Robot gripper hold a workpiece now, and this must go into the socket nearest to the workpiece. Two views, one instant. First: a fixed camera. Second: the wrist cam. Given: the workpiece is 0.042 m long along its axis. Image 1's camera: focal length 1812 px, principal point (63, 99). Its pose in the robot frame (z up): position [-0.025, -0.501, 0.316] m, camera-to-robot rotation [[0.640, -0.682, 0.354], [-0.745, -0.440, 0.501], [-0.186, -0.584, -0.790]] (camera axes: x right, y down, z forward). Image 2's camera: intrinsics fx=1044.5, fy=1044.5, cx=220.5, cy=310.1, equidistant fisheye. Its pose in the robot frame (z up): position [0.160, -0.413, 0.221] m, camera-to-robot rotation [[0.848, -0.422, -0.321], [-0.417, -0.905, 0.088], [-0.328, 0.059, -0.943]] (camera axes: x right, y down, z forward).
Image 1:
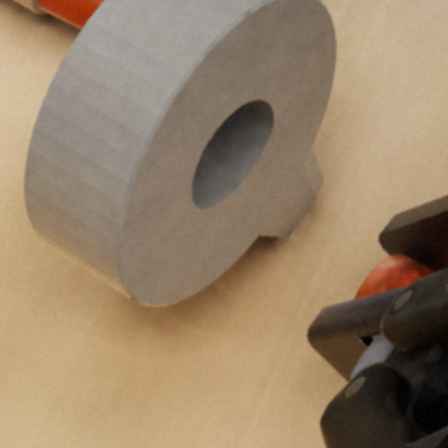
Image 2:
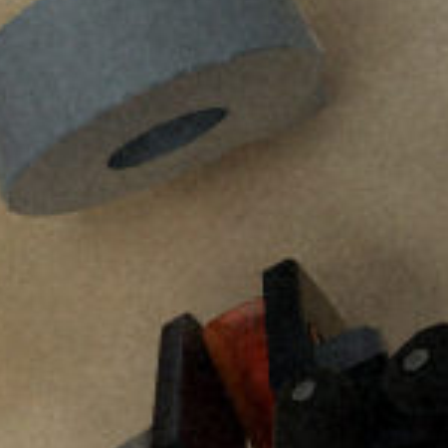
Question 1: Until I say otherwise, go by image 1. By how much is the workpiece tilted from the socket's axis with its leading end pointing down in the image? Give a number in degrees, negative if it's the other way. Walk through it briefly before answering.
Leading end at (377, 298)
10 mm back along its center line: (424, 323)
If it were straight, that would be at (424, 327)
The difference has a component of 3.1 px up in the image
At about 5.73 px/mm, that's 3.1 / 5.73 = 0.5 mm
Its rear end leans asin(0.5 / 10) = 3° that way, so its leading end points down in the image
Answer: 3
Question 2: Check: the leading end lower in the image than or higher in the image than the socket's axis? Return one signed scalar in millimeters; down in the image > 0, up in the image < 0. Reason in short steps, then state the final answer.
Leading end at (377, 298), socket at (233, 153)
Gap along the axis ≈ 33.5 mm
Pushed straight in, it lands at (227, 209)
Its miss has a component of 51.7 px down in the image
Scale that way ≈ 5.43 px/mm
Offset = 51.7 / 5.43 = 9.5 mm
Answer: 9.5
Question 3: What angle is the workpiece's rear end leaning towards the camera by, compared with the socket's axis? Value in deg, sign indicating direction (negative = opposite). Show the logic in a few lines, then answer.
Leading end at (377, 298)
10 mm back along its center line: (424, 323)
If it were straight, that would be at (424, 327)
The difference has a component of 1.4 px towards the camera
At about 1.7 px/mm, that's 1.4 / 1.7 = 0.8 mm
Its rear end leans asin(0.8 / 10) = 5° that way, so its leading end points away from the camera
Answer: 5
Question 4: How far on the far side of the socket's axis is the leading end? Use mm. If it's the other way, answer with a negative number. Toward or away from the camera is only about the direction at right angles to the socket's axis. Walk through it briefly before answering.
Image 1: leading end at (377, 298), socket at (233, 153)
Image 2: leading end at (247, 310), socket at (168, 138)
Let g be the gap along the axis, d the offset away from image 1's camera, and s the offset downward in image 1
s ≈ 9.5 mm
In image 1 it looks 34.7 mm out along the axis: 0.91 g + 0.42 d - 0.01 s = 34.7
In image 2 it looks -0.1 mm across the axis (right is positive): 0.67 d - 0.74 s = -0.1
Solving: g = 33.5 mm, d = 10.3 mm
Answer: 10.3
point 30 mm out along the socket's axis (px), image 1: (371, 232)
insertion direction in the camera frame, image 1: [-0.75, -0.44, 0.50]
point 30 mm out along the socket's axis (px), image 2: (237, 286)
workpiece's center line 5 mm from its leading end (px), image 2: (258, 333)
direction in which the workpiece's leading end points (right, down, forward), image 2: [-0.40, -0.90, 0.18]
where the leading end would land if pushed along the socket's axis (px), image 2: (175, 155)
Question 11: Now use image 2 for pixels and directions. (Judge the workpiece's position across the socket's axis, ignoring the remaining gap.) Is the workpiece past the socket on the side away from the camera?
Yes
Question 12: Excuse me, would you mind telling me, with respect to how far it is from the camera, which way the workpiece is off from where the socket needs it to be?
Too far from the camera
